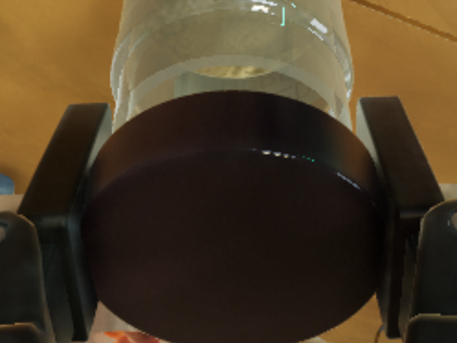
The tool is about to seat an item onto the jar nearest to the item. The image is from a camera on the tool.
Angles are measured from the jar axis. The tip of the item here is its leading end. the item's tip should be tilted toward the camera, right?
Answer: yes
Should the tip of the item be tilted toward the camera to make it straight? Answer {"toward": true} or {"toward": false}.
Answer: {"toward": true}
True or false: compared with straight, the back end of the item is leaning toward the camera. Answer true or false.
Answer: true
